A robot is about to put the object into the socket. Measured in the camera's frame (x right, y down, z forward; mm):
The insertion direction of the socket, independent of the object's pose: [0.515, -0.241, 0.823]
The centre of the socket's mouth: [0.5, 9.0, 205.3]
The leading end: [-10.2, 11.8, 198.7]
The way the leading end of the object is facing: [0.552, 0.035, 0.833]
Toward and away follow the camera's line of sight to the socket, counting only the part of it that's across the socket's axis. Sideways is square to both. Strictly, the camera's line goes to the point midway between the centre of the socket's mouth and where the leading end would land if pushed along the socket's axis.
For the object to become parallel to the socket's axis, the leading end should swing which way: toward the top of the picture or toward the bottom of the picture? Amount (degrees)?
15 degrees up
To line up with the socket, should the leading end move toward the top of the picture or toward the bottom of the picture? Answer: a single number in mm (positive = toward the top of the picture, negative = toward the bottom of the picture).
-2.4
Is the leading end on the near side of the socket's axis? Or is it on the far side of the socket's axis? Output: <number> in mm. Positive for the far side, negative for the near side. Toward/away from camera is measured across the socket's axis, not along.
5.0
